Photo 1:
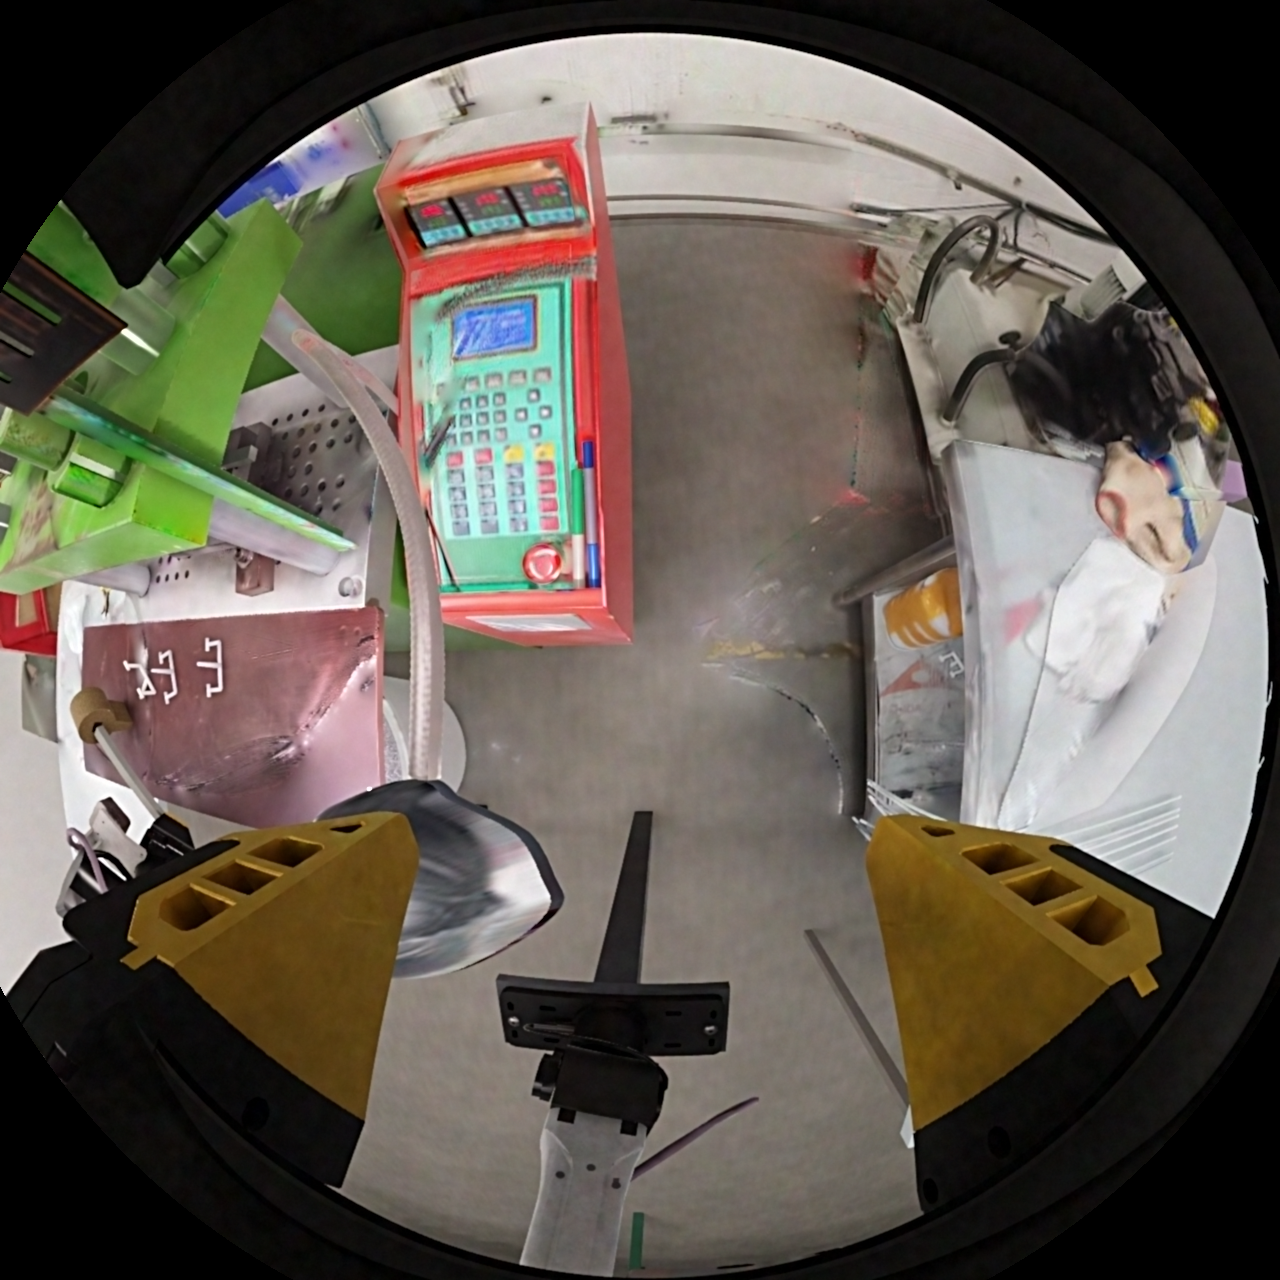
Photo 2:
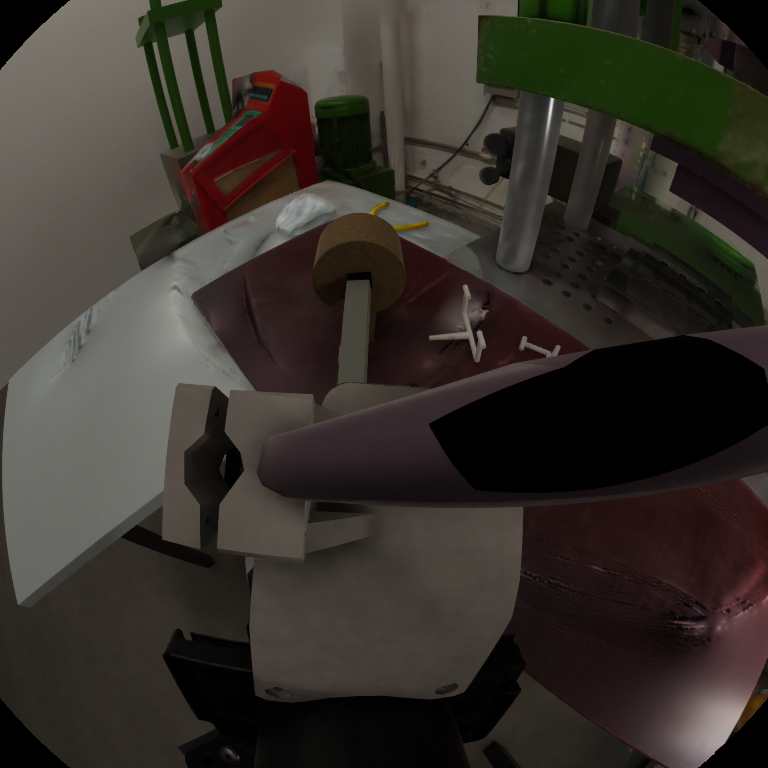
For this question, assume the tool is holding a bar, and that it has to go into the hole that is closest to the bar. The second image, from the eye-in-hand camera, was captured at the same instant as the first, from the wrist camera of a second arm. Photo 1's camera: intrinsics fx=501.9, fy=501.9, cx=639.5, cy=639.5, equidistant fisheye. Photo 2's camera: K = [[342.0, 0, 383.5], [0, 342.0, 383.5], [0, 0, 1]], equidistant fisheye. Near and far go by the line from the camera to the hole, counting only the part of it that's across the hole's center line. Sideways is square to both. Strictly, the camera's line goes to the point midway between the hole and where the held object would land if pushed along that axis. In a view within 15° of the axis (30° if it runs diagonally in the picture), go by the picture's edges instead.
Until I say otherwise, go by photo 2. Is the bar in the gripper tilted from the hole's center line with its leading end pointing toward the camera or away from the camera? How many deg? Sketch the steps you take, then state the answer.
If it were straight, the bar would be seen about 37° from end-on
It's seen about 51° from end-on
Its back end leans 51 - 37 = 14° away from the camera, so its leading end points toward the camera
So: Toward, 14°
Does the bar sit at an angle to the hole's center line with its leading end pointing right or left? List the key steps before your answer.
Leading end at (359, 285)
50 mm back along its center line: (354, 351)
If it were straight, that would be at (358, 339)
The difference has a component of 4.3 px left
At about 1.74 px/mm, that's 4.3 / 1.74 = 2.5 mm
Its back end leans asin(2.5 / 50) = 3° that way, so its leading end points right
So: Right
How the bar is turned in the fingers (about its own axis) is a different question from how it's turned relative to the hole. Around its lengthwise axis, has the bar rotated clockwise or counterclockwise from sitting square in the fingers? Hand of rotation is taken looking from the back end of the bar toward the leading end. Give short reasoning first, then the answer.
Across its leading end, its midline runs from (347, 285) to (370, 284)
Square in the fingers, that would run from (347, 284) to (370, 286)
So it's rolled about 13° counterclockwise
So: Counterclockwise
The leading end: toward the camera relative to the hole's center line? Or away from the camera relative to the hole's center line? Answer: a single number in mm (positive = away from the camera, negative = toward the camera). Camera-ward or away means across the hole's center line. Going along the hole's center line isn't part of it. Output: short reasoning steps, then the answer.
Photo 2: leading end at (359, 285), hole at (358, 280)
Photo 1: leading end at (98, 729), hole at (97, 727)
Let g be the gap along the axis, d the offset away from photo 2's camera, and s the offset to the right in photo 2
s ≈ 0.2 mm
In photo 2 it looks 2.9 mm out along the axis: 0.59 g + 0.81 d = 2.9
In photo 1 it looks 0.0 mm across the axis (right is positive): 0.77 d + 0.64 s = 0.0
Solving: g = 5.1 mm, d = -0.2 mm
So: -0.2
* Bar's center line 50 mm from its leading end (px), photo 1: (117, 758)
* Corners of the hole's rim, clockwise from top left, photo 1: (94, 722), (102, 722), (100, 731), (91, 732)
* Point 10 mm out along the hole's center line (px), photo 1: (99, 732)
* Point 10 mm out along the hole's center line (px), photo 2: (358, 289)
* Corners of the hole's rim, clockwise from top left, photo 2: (344, 273), (371, 271), (372, 288), (347, 290)
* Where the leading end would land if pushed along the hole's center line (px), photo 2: (359, 280)
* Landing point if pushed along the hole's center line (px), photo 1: (97, 726)
